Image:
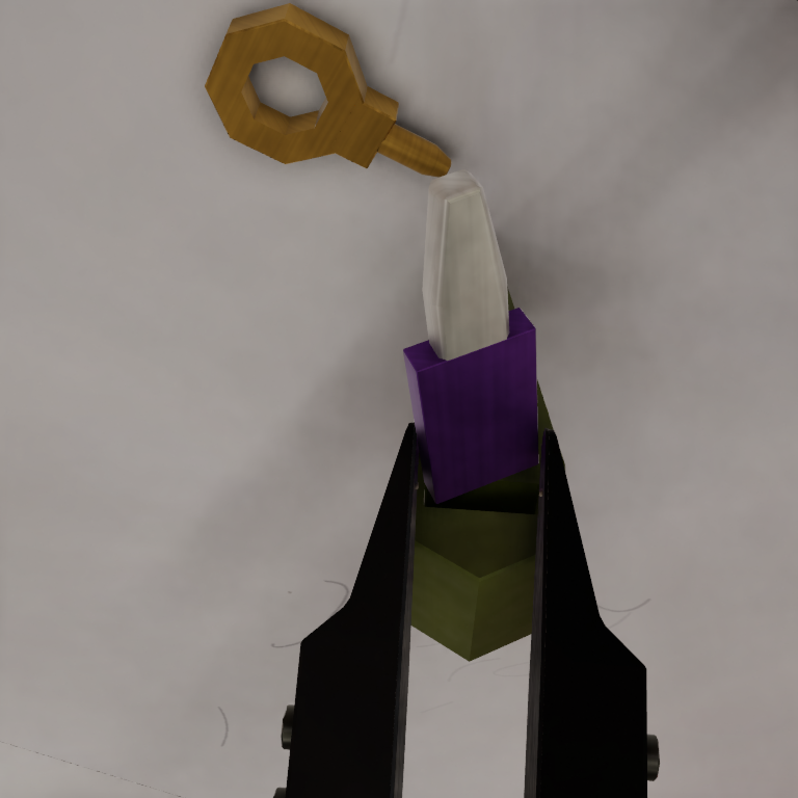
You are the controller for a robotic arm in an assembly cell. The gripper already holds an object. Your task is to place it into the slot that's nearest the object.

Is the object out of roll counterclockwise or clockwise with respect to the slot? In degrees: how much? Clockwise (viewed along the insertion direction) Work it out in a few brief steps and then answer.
Across its leading end, its midline runs from (429, 493) to (532, 453)
Matched to the slot, that would run from (425, 474) to (538, 473)
So it's rolled about 26° counterclockwise
=> Counterclockwise, 26°
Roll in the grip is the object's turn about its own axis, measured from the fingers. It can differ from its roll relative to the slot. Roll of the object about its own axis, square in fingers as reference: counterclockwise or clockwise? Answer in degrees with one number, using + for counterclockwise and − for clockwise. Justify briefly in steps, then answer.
Across its leading end, its midline runs from (429, 493) to (532, 453)
Square in the fingers, that would run from (425, 473) to (538, 473)
So it's rolled about 27° counterclockwise
=> 27
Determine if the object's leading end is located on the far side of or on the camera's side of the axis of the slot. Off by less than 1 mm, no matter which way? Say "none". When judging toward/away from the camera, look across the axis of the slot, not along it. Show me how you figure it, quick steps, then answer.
Leading end at (481, 473), slot at (482, 495)
Gap along the axis ≈ 5.6 mm
Pushed straight in, it lands at (479, 495)
Its miss has a component of 0.9 px towards the camera
Scale that way ≈ 5.19 px/mm
Offset = 0.9 / 5.19 = 0.2 mm
=> none
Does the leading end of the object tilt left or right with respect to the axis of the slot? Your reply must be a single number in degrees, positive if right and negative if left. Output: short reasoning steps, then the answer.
Leading end at (481, 473)
50 mm back along its center line: (456, 195)
If it were straight, that would be at (511, 200)
The difference has a component of 55.4 px left
At about 8.89 px/mm, that's 55.4 / 8.89 = 6.2 mm
Its back end leans asin(6.2 / 50) = 7° that way, so its leading end points right
=> 7
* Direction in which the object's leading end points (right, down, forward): [0.12, 0.69, 0.72]
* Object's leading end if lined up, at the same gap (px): (484, 472)
